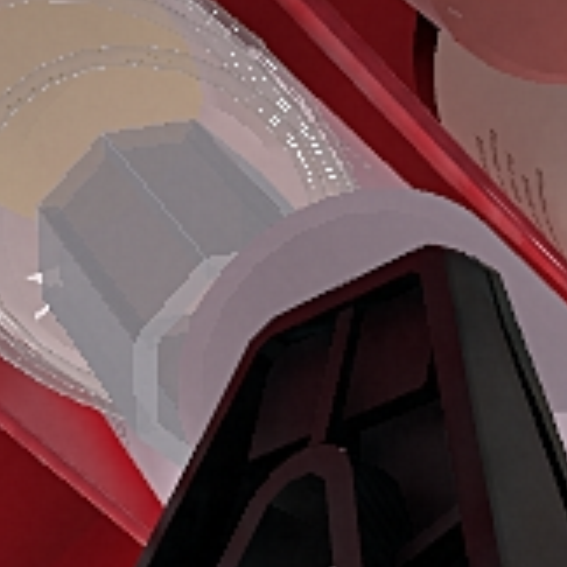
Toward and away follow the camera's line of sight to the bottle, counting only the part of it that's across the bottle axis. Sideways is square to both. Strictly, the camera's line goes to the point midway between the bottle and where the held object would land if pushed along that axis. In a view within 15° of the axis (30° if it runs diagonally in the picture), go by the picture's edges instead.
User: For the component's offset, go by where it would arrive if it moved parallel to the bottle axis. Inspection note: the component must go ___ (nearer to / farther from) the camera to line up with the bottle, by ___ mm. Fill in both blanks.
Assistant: Farther from, 3 mm
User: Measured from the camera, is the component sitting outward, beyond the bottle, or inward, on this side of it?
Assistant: Inward
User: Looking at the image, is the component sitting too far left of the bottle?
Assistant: No
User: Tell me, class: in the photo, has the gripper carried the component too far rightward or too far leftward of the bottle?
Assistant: It has carried it too far rightward.
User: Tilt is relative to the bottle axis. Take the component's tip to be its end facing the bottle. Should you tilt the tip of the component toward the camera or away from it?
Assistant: away
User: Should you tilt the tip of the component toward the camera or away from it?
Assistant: away
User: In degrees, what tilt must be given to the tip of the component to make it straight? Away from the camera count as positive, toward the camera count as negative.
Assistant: +2.2°
